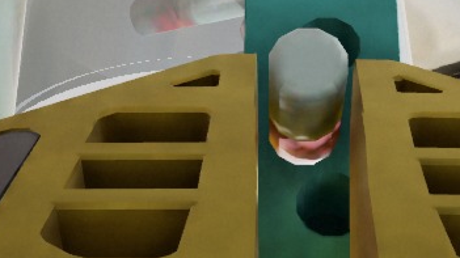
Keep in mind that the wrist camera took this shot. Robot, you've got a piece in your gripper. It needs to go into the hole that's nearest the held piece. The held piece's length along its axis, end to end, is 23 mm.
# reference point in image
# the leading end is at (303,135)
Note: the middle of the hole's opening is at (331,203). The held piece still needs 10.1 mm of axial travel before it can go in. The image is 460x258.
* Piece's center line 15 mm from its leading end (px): (306,88)
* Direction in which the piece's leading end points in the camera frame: [0.01, 0.33, 0.94]
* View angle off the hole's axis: 23°
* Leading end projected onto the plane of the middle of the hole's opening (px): (301,170)

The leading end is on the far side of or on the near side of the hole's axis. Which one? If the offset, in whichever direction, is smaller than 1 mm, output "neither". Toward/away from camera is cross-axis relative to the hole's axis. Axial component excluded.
Far side

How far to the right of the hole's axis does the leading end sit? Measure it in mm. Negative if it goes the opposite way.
-4.1

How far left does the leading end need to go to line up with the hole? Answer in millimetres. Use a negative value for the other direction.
-4.1

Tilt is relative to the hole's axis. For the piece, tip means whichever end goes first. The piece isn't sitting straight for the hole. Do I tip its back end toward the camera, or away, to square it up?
Away

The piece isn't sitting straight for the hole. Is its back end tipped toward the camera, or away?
Toward
